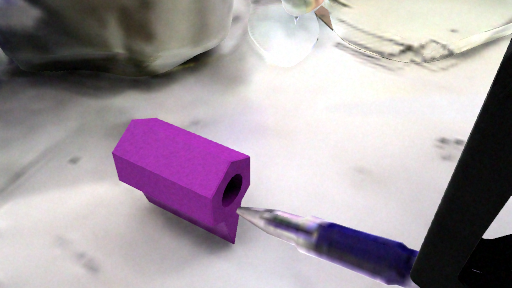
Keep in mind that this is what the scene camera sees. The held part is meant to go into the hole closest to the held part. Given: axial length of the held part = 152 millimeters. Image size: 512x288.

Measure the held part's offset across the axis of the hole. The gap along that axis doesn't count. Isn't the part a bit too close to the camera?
Yes

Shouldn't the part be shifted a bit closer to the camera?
No

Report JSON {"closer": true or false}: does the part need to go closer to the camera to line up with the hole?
{"closer": false}

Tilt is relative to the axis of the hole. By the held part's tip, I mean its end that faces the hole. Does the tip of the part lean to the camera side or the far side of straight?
It leans to the far side, by 8°.

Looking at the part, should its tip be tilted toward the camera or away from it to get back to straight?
toward

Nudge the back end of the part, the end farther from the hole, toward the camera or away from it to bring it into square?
Away from it

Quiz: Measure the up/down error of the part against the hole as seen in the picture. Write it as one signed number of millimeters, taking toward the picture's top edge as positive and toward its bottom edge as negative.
-5 mm

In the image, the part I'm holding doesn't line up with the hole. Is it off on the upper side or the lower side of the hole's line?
lower

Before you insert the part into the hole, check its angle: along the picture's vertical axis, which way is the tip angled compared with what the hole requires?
Down

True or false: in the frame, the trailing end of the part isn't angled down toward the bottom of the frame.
True
